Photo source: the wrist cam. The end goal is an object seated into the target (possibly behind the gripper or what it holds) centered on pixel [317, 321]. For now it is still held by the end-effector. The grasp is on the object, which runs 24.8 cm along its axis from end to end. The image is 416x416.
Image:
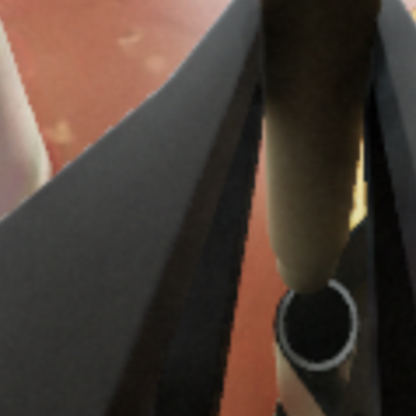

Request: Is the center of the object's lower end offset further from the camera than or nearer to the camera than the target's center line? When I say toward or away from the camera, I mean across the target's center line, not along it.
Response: Further
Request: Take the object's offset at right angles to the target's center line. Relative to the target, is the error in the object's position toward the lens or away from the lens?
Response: Away from the lens
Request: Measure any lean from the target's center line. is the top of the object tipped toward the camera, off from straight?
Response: yes
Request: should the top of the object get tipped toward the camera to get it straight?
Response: no
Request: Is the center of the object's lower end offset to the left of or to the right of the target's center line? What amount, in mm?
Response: 3.3 mm left
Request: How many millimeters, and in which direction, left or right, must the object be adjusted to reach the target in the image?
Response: 3.3 mm, right
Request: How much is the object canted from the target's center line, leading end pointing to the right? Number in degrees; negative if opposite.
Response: 0
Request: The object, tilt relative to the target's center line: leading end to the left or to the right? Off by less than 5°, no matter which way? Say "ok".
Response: ok
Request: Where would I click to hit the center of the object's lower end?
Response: [307, 259]
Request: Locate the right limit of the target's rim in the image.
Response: [350, 324]
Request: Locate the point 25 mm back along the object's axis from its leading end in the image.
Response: [309, 210]
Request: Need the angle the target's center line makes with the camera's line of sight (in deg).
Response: 21
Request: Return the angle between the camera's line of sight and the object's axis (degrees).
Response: 19
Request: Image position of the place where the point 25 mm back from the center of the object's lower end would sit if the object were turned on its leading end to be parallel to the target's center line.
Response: [310, 198]
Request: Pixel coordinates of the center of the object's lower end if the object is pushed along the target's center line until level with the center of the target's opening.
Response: [306, 272]
